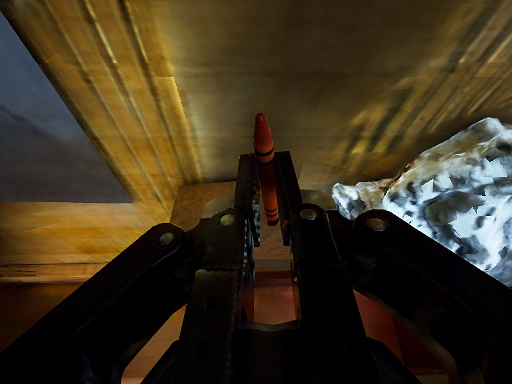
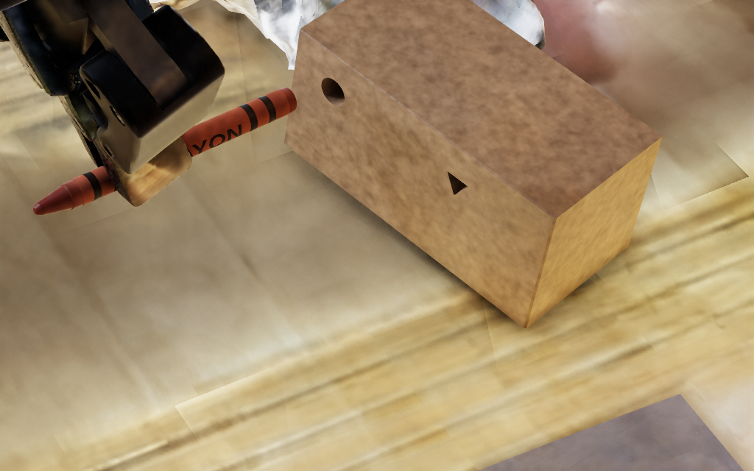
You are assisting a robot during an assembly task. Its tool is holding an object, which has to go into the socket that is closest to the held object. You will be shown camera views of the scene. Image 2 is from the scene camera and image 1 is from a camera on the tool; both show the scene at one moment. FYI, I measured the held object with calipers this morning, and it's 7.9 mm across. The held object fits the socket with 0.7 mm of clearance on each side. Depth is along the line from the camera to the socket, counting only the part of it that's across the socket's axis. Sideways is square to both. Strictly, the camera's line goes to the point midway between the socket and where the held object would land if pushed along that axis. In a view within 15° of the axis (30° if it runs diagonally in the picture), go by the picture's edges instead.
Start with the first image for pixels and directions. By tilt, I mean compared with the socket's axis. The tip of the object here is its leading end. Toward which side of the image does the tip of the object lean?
Left

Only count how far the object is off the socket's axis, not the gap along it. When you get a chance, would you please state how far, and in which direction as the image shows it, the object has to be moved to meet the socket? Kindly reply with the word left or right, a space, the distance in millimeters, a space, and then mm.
left 1.1 mm

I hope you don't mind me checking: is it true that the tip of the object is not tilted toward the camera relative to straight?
Yes

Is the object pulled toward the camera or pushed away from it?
pulled

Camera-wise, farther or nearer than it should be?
Nearer

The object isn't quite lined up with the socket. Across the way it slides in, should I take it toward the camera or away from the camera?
away
